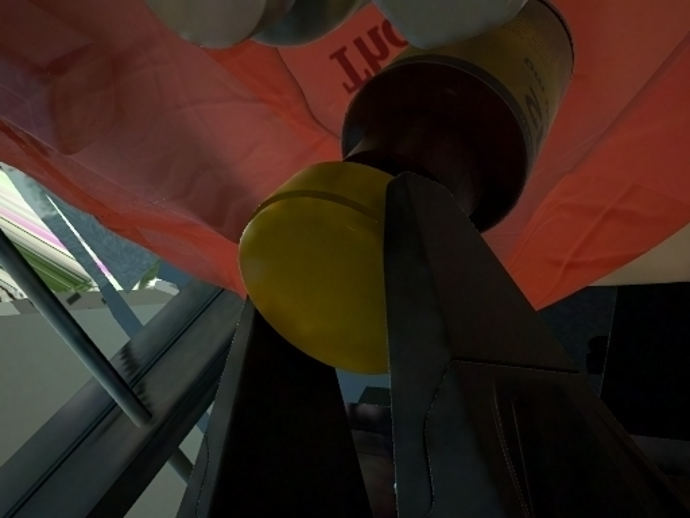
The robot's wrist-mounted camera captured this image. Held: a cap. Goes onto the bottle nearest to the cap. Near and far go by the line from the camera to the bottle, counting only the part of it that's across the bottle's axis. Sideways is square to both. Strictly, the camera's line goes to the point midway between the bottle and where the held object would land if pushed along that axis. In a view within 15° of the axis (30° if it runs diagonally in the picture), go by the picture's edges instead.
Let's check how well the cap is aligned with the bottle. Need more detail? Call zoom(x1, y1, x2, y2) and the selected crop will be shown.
zoom(240, 30, 610, 400)
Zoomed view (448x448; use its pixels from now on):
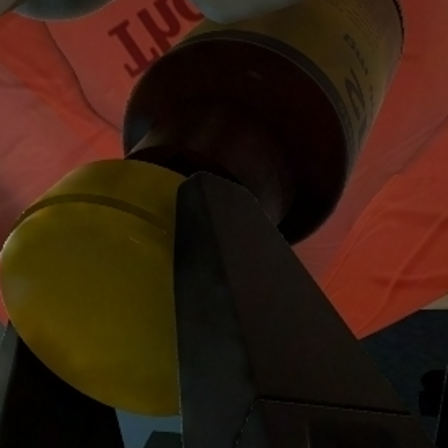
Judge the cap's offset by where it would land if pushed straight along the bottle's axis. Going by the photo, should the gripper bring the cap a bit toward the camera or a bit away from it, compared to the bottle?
A bit away from the camera, 3.4 mm.
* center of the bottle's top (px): x=179, y=223
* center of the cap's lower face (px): x=147, y=268
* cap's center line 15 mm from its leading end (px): x=104, y=328
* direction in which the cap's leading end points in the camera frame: [0.44, -0.60, 0.67]
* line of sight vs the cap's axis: 46 deg
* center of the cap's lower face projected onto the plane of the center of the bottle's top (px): x=188, y=211
